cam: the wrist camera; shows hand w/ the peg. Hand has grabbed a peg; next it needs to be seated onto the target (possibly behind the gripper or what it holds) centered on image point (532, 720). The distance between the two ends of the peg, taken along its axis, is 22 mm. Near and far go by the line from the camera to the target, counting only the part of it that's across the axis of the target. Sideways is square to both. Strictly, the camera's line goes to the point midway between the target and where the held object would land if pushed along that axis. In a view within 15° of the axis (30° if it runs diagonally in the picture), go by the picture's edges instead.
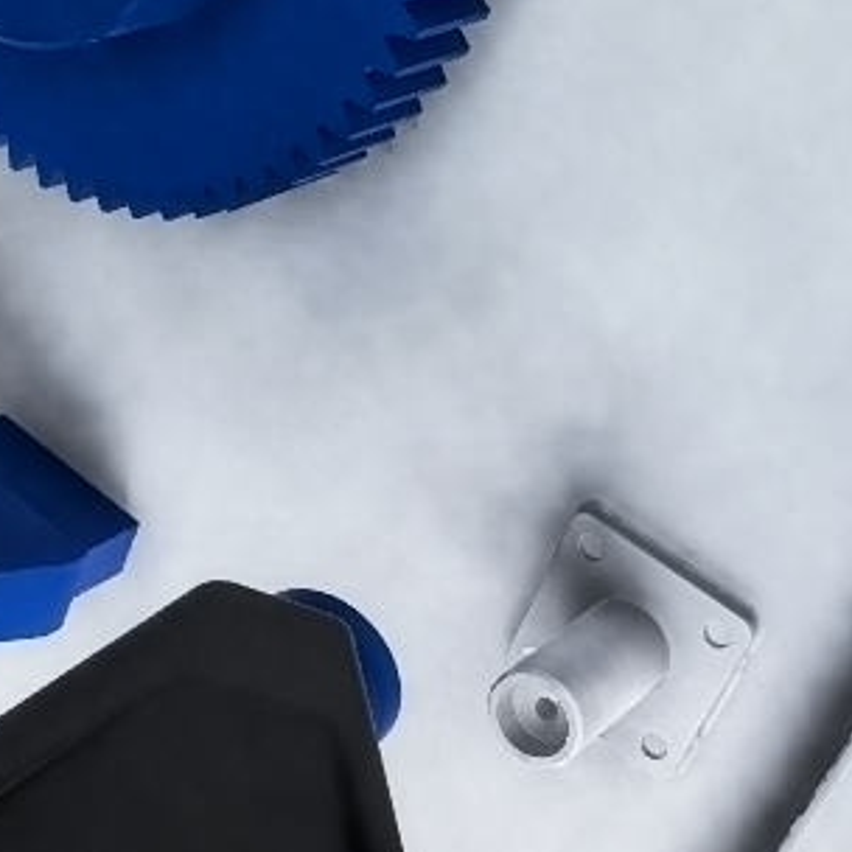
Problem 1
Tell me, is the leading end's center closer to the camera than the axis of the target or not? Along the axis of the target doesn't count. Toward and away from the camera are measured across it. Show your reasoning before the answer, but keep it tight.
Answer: Leading end at (324, 669), target at (532, 720)
Gap along the axis ≈ 5.0 mm
Pushed straight on, it lands at (359, 645)
Its miss has a component of 95.2 px farther from the camera
Scale that way ≈ 9.83 px/mm
Offset = 95.2 / 9.83 = 9.7 mm
So: no

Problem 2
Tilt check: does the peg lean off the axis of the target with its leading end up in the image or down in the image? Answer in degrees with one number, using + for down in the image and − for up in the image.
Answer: -5

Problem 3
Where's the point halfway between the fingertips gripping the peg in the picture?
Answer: (216, 661)

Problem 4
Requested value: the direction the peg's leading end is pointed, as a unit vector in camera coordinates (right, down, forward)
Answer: [0.49, -0.46, 0.74]
